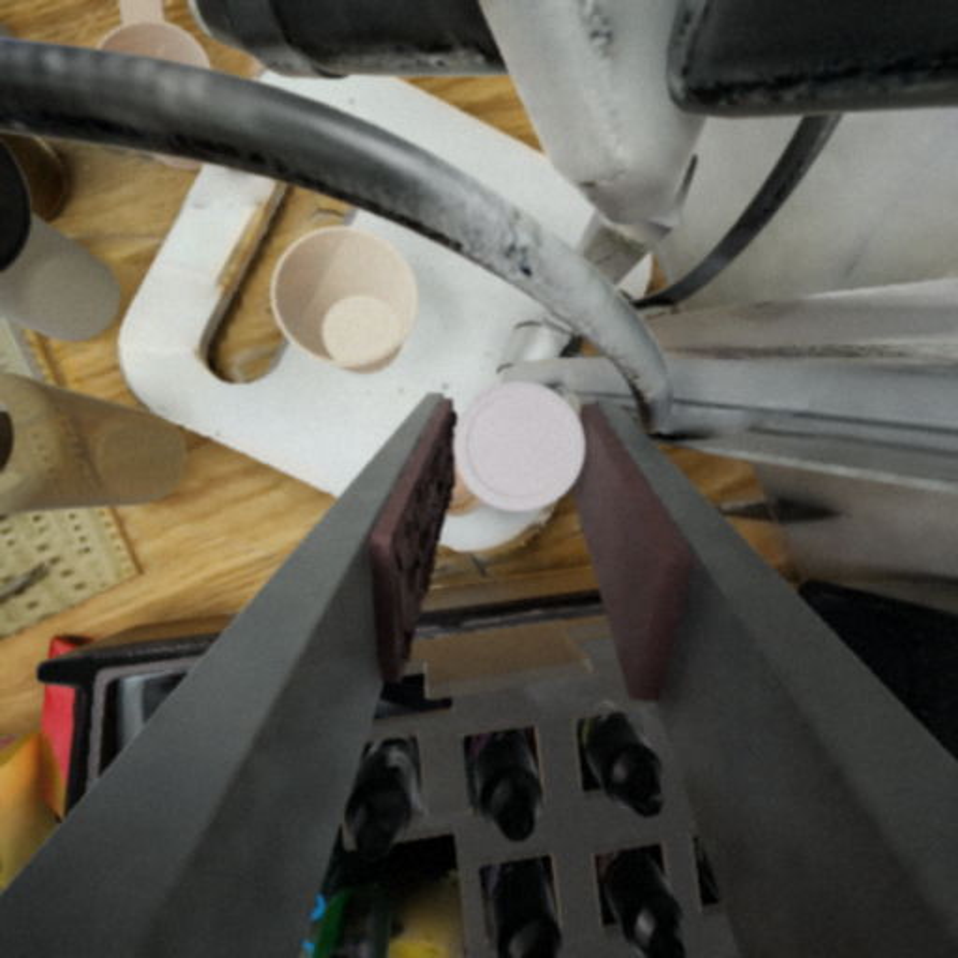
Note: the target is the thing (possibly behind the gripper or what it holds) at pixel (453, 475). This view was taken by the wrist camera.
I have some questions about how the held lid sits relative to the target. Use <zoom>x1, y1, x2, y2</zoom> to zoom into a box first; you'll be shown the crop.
<zoom>370, 300, 630, 560</zoom>
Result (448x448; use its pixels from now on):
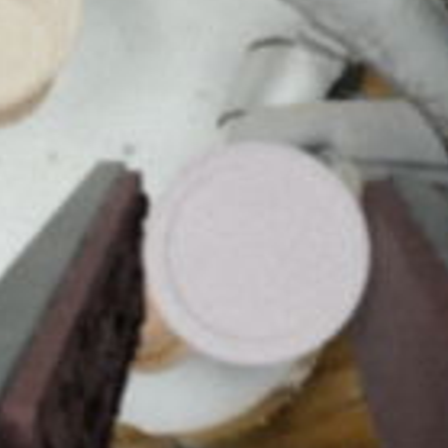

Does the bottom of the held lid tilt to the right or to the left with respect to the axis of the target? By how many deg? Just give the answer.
right, 6.9 degrees

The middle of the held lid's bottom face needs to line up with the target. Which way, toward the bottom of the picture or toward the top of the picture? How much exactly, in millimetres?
down, 3.7 mm
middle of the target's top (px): (143, 303)
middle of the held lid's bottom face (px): (253, 259)
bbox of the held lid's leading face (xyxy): [146, 154, 362, 367]
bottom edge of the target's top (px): (143, 376)
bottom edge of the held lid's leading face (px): (254, 367)
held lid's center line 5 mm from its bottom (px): (256, 251)
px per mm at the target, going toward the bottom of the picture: 6.7
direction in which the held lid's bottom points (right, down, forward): [0.03, 0.09, 1.00]

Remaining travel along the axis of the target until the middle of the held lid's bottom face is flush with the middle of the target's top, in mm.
Can't tell exactly when looking along the axis: about 27 to 40 mm. A look from the side would settle it.
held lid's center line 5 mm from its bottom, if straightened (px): (261, 254)
